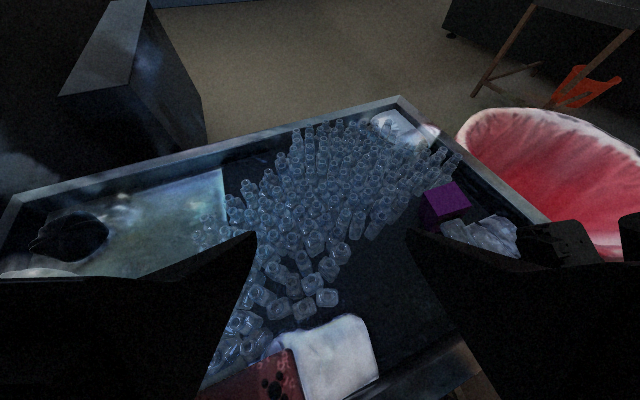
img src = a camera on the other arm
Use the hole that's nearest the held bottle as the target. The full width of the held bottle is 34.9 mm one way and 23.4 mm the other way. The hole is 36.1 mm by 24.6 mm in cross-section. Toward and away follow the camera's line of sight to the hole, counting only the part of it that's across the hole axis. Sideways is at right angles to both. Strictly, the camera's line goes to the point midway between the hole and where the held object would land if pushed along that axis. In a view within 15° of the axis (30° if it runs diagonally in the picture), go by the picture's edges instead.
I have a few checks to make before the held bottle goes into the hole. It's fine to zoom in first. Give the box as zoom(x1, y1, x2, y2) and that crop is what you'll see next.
zoom(380, 170, 480, 270)
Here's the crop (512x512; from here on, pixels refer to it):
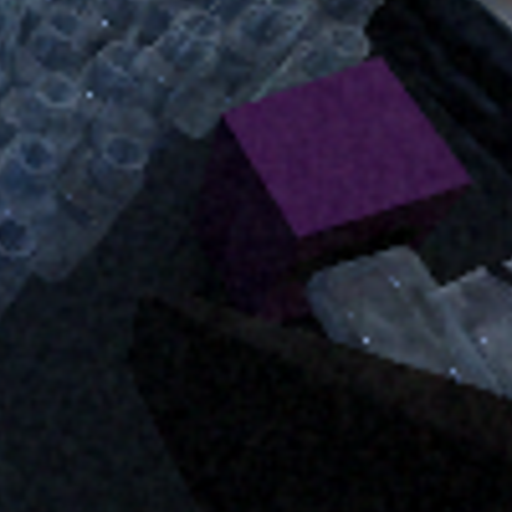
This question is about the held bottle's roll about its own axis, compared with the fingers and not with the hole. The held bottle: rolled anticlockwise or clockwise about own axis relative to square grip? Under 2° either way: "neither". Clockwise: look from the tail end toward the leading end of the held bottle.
Anticlockwise
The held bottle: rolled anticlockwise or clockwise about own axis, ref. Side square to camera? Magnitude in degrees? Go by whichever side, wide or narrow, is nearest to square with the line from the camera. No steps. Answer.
Clockwise, 19°
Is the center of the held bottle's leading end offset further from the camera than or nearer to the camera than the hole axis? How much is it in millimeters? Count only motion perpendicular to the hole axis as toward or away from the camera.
Unclear from this view: somewhere between 8 mm nearer and 22 mm further. I'd look again from closer, or from another side.
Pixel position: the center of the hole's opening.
(353, 254)
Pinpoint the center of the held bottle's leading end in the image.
(354, 267)
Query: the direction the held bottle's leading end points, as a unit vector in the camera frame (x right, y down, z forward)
[-0.20, -0.83, 0.53]
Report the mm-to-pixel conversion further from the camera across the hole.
0.7
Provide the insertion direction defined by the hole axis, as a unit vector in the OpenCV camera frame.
[-0.21, -0.83, 0.52]
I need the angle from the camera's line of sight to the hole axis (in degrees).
76°
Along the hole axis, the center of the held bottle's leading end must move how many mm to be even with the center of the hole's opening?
4 mm
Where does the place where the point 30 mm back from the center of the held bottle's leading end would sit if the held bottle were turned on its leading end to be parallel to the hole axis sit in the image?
(403, 345)
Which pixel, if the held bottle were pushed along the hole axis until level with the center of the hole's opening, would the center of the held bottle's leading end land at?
(348, 258)
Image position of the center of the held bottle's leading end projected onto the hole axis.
(359, 263)
